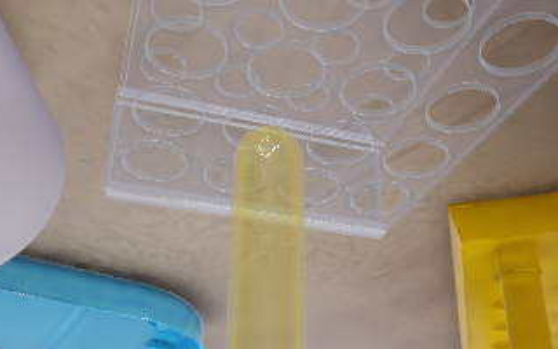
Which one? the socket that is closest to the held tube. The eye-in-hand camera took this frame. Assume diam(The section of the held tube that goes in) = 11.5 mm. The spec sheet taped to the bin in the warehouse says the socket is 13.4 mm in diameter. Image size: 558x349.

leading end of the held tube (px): (269, 132)
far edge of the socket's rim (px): (285, 97)
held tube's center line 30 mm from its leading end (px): (266, 297)
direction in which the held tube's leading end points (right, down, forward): [0.01, -0.91, 0.42]
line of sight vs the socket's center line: 50.4°
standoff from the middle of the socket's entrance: 14 mm
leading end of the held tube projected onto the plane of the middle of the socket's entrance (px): (269, 65)
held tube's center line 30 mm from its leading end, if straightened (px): (267, 298)

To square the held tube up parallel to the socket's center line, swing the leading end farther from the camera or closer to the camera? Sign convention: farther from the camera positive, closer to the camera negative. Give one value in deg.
-1.0

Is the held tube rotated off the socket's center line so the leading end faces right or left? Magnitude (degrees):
right, 0.3°

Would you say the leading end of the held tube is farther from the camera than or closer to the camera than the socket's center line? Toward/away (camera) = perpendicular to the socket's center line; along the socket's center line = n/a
closer

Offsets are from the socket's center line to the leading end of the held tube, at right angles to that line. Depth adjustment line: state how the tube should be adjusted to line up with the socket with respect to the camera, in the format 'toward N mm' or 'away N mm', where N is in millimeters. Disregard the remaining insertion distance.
away 2 mm
